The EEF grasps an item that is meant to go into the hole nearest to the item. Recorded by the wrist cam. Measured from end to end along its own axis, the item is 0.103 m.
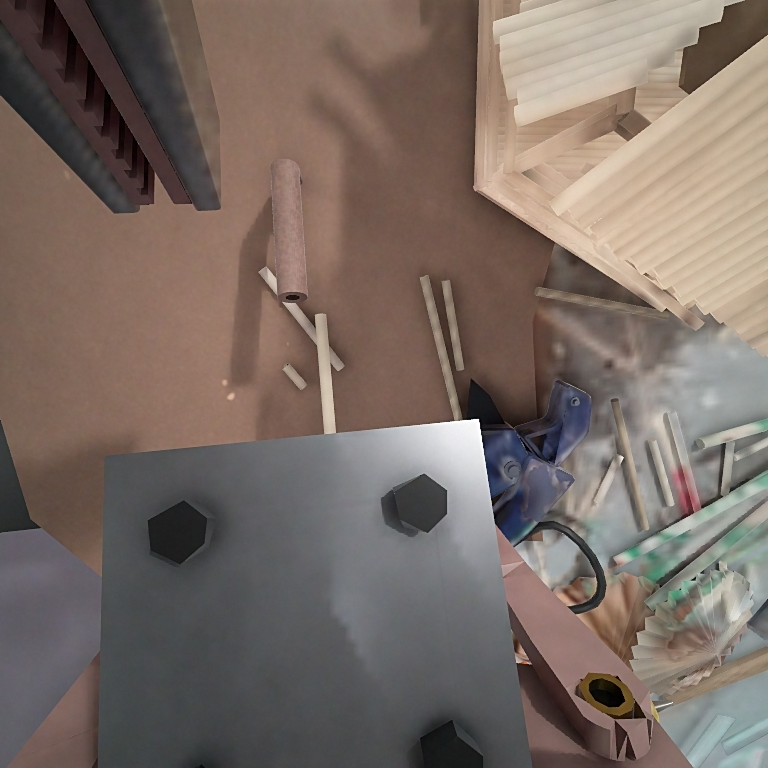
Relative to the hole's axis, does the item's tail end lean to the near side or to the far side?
Far side
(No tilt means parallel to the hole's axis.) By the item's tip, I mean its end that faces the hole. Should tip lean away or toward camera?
away
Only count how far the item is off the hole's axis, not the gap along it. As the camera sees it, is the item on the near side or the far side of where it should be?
the far side
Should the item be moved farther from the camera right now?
No
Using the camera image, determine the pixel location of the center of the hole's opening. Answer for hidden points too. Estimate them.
(292, 297)
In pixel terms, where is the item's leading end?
(320, 315)
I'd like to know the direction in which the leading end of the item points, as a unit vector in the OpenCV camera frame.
[-0.09, -0.99, 0.11]
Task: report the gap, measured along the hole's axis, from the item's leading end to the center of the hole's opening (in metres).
0.0062
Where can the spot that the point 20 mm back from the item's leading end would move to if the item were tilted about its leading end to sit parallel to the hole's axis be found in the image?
(324, 366)
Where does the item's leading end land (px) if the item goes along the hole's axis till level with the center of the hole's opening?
(319, 299)
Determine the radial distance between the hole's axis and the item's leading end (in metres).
0.0103
